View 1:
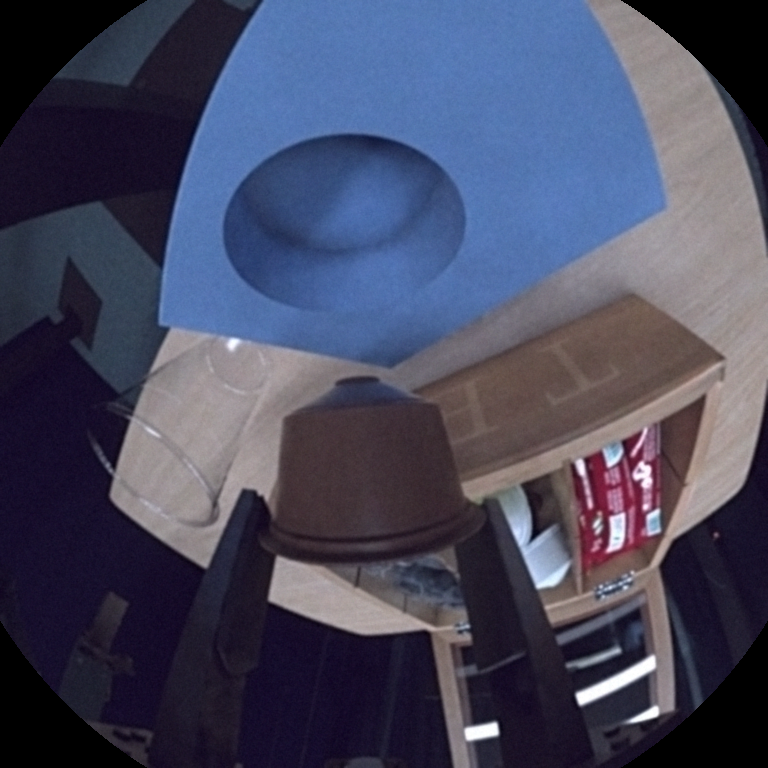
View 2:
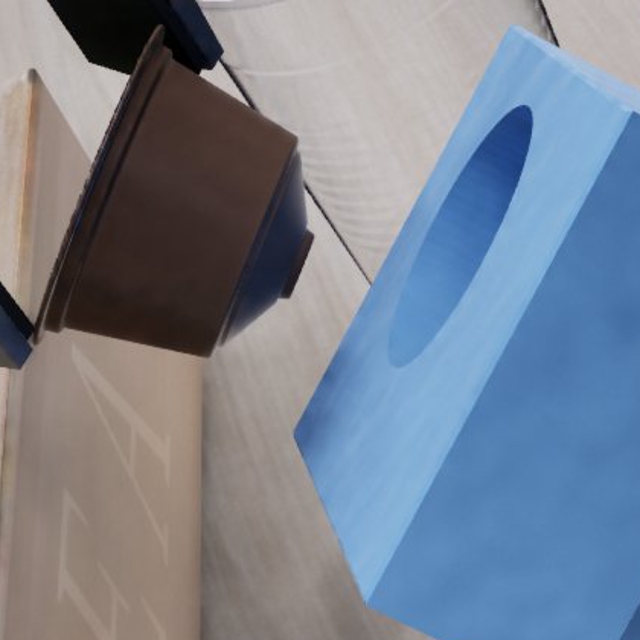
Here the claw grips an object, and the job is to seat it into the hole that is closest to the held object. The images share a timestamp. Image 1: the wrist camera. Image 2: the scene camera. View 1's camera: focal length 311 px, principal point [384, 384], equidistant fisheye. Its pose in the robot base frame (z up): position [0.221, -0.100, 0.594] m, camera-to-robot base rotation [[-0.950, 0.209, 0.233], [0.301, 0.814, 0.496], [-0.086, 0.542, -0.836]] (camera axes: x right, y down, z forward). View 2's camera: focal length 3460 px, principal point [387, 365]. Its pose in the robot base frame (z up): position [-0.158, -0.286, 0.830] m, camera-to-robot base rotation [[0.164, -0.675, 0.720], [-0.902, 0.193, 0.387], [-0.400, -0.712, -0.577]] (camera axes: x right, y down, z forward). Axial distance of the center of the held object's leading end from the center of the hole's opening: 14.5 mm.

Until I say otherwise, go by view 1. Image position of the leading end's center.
[357, 380]

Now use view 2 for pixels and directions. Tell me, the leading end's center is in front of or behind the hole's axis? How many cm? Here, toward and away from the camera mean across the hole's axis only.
behind, 2.67 cm

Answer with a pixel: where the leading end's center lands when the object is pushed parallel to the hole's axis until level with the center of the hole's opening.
[382, 307]

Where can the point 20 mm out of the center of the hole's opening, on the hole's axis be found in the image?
[343, 177]

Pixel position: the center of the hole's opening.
[458, 236]

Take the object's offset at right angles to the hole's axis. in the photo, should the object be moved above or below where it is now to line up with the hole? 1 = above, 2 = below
1

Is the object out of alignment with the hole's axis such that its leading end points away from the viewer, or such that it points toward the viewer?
toward

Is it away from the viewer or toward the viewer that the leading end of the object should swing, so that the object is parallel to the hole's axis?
away

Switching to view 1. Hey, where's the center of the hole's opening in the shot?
[345, 245]

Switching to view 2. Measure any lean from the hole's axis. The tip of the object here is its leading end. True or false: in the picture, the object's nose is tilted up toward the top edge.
True

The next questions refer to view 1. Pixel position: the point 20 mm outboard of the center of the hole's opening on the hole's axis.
[353, 338]

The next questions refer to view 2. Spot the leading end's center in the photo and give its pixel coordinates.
[302, 267]

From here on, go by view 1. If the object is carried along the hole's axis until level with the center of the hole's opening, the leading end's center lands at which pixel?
[352, 329]

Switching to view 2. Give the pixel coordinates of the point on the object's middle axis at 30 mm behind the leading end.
[126, 196]

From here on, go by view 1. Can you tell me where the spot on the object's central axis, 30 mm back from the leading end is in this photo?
[369, 502]

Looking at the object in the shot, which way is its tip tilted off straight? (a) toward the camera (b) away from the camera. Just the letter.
a
